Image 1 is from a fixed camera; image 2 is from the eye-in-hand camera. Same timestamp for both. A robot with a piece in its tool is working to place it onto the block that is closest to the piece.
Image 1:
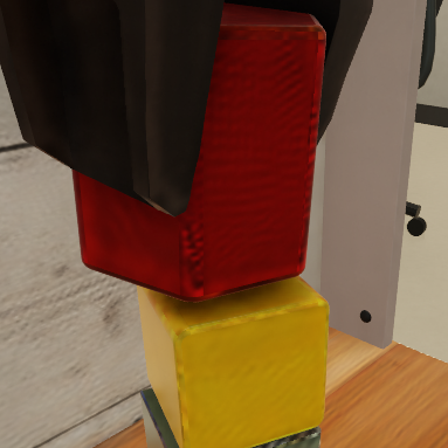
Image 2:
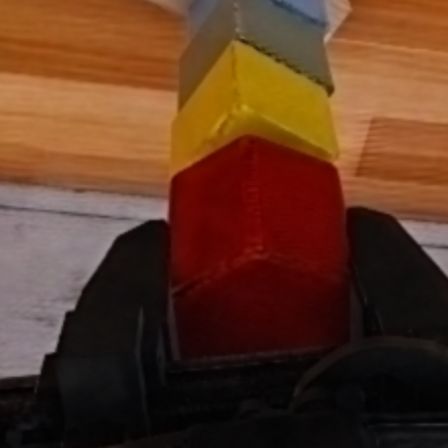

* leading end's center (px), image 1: (200, 248)
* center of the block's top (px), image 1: (227, 278)
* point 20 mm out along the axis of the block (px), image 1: (223, 174)
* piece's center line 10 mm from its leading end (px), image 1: (200, 198)
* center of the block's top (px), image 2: (254, 176)
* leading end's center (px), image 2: (257, 209)
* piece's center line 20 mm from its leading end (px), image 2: (261, 266)
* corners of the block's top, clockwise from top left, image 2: (238, 103), (341, 158), (268, 240), (168, 194)
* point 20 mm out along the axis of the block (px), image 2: (259, 234)
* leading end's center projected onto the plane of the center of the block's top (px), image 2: (256, 196)
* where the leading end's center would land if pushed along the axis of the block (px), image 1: (201, 272)

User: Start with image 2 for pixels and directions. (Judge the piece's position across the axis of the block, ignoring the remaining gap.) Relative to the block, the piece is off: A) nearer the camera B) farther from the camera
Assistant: B

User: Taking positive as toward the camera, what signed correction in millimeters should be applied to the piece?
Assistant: +5.9 mm

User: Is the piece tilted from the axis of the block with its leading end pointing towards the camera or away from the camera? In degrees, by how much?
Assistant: 4° away

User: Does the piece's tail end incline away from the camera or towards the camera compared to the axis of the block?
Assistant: towards

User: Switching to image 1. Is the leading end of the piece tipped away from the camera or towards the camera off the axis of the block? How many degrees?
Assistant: 2° away
